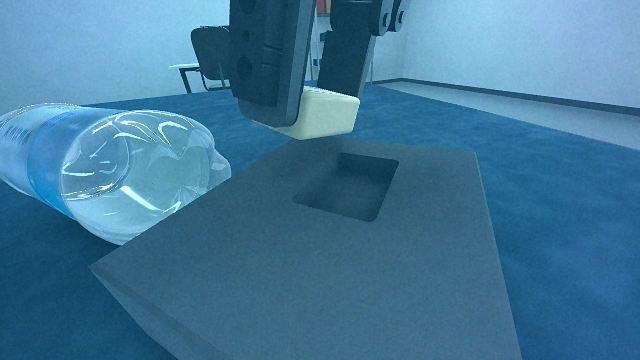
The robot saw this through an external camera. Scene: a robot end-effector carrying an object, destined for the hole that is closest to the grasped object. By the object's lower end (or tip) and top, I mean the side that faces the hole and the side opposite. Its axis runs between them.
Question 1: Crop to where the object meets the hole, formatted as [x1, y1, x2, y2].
[200, 10, 500, 310]
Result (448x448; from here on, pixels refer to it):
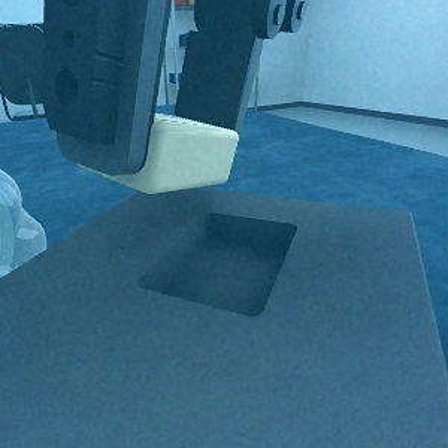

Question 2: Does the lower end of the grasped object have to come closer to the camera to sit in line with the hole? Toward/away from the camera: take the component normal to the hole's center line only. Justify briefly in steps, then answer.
Lower end at x=158, y=176, hole at x=226, y=251
Gap along the axis ≈ 12.4 mm
Pushed straight in, it lands at x=162, y=216
Its miss has a component of 38.0 px farther from the camera
Scale that way ≈ 1.64 px/mm
Offset = 38.0 / 1.64 = 23.2 mm
So: Yes

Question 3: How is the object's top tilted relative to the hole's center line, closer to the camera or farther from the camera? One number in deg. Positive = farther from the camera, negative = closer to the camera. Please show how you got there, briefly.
Lower end at x=158, y=176
10 mm back along its center line: x=165, y=140
If it were straight, that would be at x=155, y=140
The difference has a component of 0.9 px farther from the camera
At about 0.82 px/mm, that's 0.9 / 0.82 = 1.1 mm
Its top leans asin(1.1 / 10) = 6° that way, so its lower end points closer to the camera
So: 6

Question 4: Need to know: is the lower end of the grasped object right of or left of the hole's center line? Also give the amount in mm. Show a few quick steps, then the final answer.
Lower end at x=158, y=176, hole at x=226, y=251
Gap along the axis ≈ 12.4 mm
Pushed straight in, it lands at x=162, y=216
Its miss has a component of 61.3 px left
Scale that way ≈ 3.62 px/mm
Offset = 61.3 / 3.62 = 16.9 mm
So: Left, 16.9 mm

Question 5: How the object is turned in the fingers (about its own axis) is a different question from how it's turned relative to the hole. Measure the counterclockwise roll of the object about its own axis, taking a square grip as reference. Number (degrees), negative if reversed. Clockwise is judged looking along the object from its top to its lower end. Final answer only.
-1

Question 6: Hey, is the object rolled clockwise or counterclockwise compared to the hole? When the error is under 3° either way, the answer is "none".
Clockwise

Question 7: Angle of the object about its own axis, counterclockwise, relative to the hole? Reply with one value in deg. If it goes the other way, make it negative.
-9

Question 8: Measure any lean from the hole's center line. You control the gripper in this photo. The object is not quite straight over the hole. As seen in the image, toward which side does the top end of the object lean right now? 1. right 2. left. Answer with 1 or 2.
1

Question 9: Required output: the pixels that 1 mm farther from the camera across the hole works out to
2.1

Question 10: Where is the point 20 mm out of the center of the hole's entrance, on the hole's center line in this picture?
x=227, y=171
